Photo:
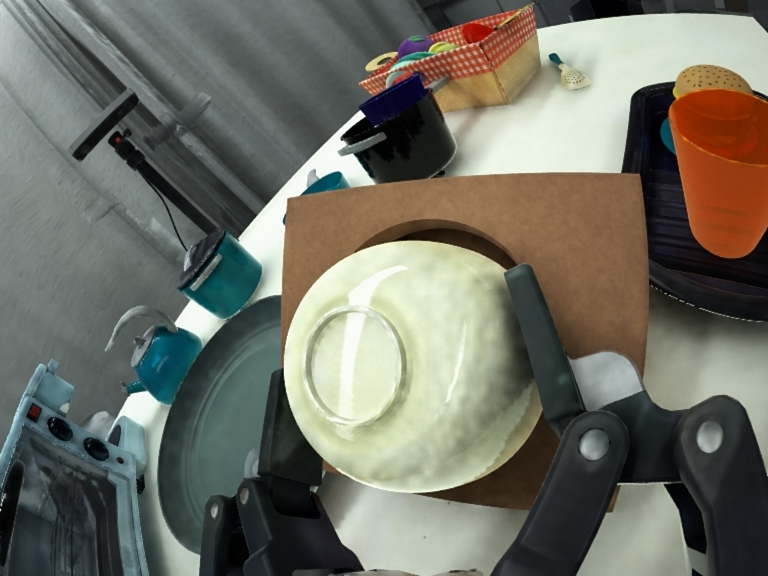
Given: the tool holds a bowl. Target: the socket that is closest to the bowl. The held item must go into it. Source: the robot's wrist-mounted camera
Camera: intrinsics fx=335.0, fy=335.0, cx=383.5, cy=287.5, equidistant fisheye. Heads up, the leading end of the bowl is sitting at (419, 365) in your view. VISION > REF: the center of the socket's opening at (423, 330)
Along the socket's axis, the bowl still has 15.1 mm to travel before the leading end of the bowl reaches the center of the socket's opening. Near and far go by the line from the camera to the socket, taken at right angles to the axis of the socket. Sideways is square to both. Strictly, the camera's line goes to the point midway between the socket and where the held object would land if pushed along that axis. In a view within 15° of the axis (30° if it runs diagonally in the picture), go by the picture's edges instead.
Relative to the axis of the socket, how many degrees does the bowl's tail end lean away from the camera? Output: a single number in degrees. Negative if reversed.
+3
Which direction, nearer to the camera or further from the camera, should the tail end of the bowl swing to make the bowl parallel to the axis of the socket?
Nearer
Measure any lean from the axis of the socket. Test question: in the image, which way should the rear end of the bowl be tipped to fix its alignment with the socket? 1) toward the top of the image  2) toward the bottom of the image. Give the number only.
2
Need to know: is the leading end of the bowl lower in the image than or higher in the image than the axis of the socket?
Lower
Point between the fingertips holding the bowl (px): (392, 318)
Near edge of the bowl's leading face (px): (539, 310)
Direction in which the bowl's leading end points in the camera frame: [0.52, 0.20, 0.83]
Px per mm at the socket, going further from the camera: 2.6
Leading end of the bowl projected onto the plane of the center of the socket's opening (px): (431, 358)
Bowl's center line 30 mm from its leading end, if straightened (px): (380, 387)
